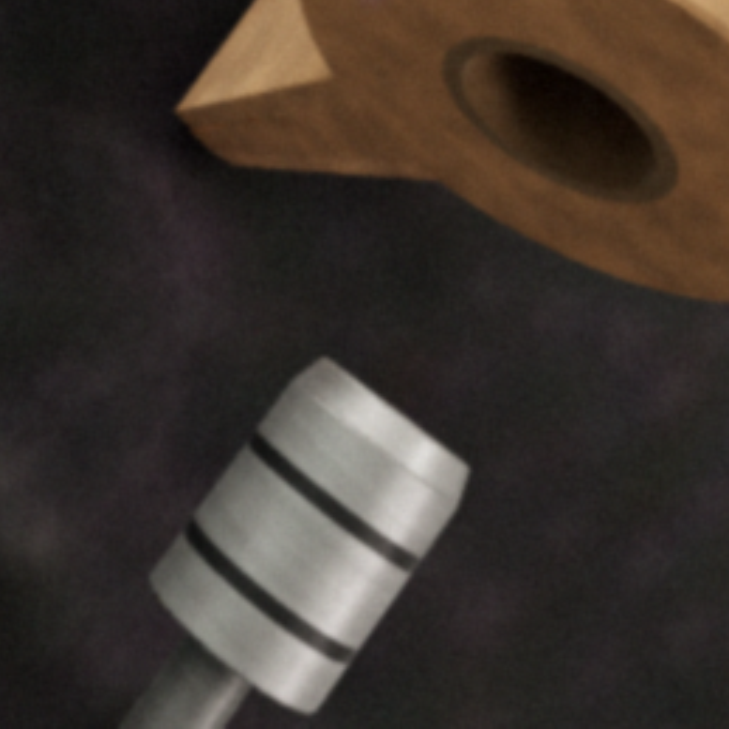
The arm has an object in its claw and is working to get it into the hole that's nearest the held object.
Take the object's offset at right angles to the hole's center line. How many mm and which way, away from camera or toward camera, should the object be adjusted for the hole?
2 mm toward the camera.

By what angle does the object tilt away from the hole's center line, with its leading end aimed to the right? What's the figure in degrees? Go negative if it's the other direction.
5

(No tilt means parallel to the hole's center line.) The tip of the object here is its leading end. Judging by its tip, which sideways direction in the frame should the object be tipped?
Left

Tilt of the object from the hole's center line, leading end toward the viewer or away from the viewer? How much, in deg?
Toward, 14 degrees
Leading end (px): [396, 411]
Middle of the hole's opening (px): [556, 122]
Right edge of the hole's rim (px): [652, 178]
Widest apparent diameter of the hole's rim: 219 px
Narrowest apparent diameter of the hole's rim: 96 px
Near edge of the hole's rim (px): [582, 78]
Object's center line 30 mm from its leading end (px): [187, 704]
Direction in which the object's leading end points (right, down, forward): [0.60, -0.78, 0.18]
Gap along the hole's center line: 32 mm
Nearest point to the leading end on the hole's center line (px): [393, 402]
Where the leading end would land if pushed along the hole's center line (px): [556, 134]
